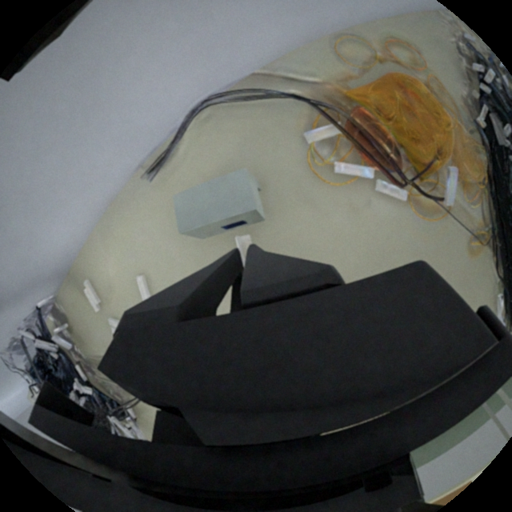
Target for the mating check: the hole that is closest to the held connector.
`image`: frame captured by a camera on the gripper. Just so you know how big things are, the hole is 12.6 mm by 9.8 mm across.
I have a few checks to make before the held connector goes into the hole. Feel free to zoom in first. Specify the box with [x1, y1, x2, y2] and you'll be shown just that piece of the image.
[190, 180, 290, 280]
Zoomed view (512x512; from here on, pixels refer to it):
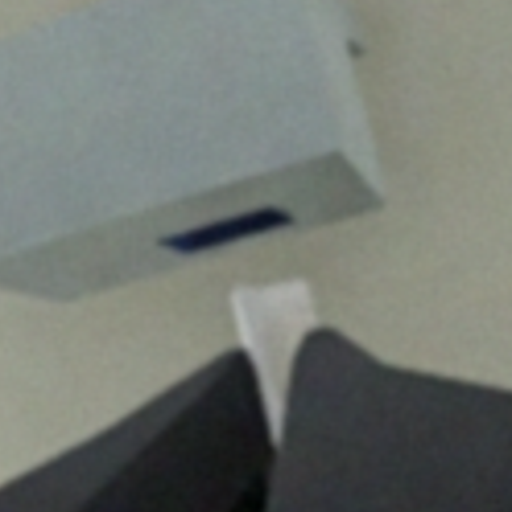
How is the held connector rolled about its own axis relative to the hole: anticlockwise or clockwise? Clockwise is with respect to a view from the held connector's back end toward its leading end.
clockwise
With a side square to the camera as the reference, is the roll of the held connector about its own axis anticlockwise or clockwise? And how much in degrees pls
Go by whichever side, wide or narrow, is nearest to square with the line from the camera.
Hard to tell from this view: probably between 13° clockwise and 15° anticlockwise. A closer look or another angle would help.
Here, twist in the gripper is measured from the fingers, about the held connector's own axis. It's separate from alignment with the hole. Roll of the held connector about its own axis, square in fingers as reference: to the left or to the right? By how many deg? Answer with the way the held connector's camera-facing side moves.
Hard to tell from this view: somewhere between 0° and 28° right. A closer look or another angle would help.
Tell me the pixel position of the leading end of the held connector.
(267, 284)
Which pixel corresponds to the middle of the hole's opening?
(228, 231)
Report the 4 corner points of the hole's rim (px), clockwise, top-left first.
(160, 240), (270, 206), (292, 222), (190, 253)
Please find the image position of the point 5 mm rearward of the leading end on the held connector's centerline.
(278, 328)
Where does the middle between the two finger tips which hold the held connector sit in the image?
(294, 391)
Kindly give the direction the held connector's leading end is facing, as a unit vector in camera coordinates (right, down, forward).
[-0.24, -0.97, 0.07]
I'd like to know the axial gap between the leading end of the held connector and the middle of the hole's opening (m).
0.0071 m
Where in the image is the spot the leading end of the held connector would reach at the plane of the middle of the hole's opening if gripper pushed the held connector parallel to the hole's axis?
(252, 221)
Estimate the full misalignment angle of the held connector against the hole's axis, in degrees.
0°
